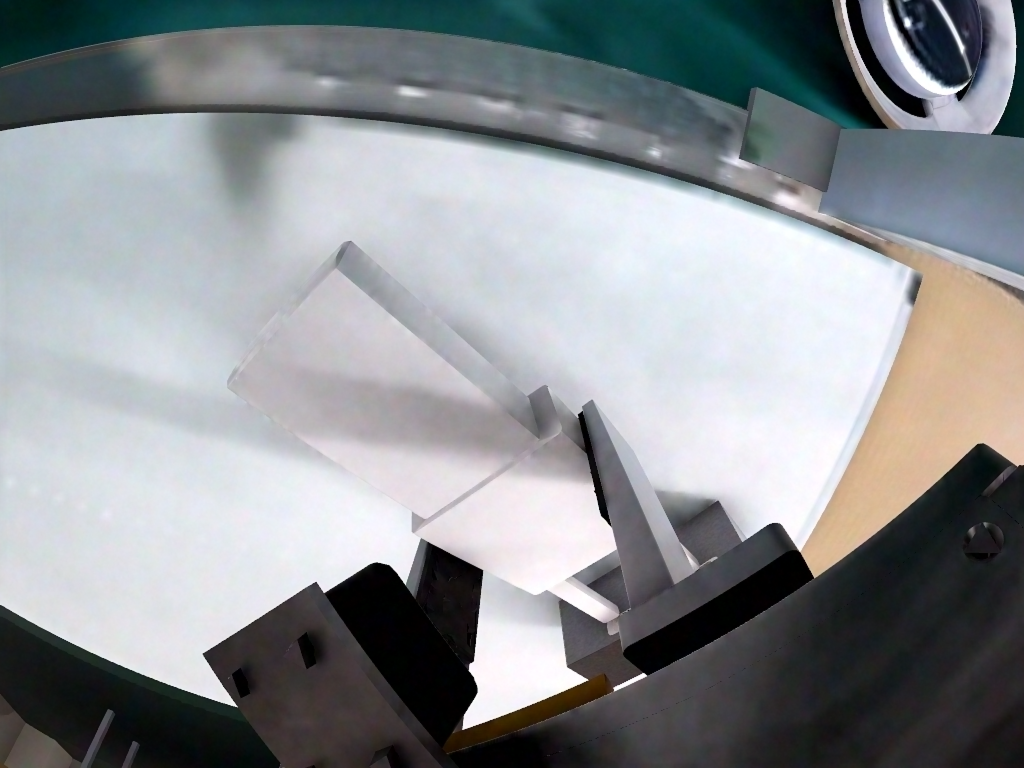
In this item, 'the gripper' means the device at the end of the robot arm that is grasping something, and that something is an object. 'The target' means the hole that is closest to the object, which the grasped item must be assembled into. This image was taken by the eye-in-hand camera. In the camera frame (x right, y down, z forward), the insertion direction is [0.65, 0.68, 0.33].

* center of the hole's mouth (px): (662, 597)
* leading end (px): (649, 592)
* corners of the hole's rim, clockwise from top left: (611, 619), (710, 559), (716, 572), (614, 632)
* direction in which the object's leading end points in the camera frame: [0.63, 0.59, 0.50]
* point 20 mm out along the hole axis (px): (637, 575)
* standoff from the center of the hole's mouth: 1.4 mm
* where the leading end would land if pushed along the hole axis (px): (651, 593)
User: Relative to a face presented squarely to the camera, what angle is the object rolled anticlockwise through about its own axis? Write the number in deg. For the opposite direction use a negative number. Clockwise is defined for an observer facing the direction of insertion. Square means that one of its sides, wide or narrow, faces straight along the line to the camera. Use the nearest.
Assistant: -28
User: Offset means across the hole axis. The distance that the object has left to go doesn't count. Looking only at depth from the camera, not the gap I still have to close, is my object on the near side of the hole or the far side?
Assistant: It's on the far side.
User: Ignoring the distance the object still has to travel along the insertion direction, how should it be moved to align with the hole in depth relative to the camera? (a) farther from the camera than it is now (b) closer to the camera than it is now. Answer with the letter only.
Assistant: b
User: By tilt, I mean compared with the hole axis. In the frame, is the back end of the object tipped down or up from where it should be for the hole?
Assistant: down
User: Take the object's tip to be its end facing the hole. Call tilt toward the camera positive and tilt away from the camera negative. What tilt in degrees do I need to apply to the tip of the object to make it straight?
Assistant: +10°
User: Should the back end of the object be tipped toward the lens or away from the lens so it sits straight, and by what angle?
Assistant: Away from the lens, 10°
